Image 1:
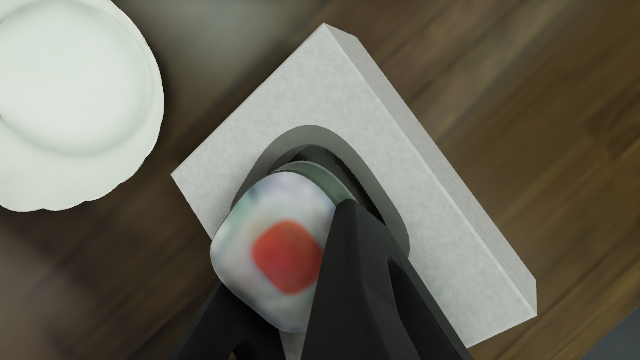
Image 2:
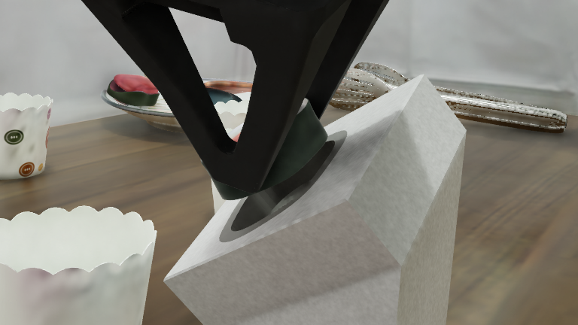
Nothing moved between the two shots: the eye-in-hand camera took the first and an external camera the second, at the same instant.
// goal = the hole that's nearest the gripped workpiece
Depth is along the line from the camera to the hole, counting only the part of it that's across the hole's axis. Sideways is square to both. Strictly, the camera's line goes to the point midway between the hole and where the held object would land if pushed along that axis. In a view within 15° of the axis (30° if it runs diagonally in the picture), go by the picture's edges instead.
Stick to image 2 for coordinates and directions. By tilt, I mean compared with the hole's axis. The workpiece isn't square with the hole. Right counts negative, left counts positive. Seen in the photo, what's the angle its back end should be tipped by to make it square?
9.7°

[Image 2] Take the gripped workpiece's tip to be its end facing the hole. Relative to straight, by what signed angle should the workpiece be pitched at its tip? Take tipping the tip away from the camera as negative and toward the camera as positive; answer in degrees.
+2.8°

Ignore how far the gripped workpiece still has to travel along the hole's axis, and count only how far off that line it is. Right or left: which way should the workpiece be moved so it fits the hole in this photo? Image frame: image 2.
left

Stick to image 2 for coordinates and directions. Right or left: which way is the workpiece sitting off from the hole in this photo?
right

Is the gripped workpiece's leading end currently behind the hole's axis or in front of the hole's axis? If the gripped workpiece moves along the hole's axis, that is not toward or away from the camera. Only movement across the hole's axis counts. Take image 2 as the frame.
in front

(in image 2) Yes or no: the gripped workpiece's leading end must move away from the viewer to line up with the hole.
yes
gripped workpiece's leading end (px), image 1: [306, 236]
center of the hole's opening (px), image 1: [310, 226]
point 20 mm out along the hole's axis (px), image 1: [269, 247]
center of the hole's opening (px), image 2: [281, 184]
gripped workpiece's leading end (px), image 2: [275, 167]
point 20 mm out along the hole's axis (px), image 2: [240, 135]
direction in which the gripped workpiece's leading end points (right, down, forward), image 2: [0.47, 0.84, 0.27]
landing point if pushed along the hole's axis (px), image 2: [286, 181]
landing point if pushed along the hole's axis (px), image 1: [316, 231]
